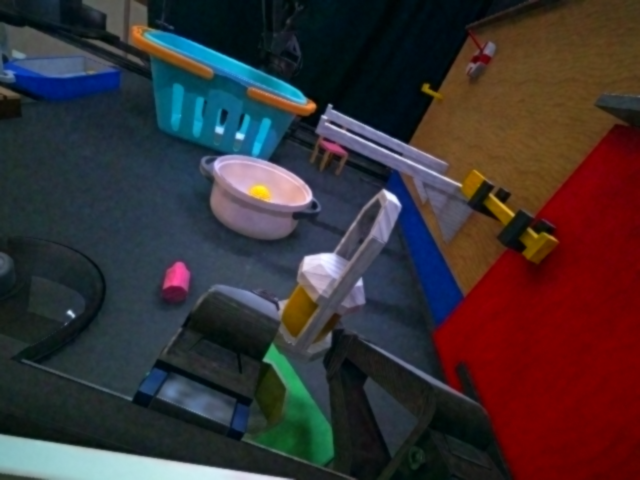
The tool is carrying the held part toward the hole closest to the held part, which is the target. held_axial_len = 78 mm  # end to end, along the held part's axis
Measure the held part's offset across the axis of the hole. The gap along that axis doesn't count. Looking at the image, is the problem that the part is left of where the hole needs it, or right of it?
It's right of it.

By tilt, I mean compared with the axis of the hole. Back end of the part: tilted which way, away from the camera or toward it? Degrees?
Away from the camera, 5°

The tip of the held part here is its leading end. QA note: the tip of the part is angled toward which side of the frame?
Left

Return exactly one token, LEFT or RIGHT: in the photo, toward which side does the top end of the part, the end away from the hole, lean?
RIGHT

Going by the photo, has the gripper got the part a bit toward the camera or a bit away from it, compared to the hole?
A bit away from the camera, 16 mm.
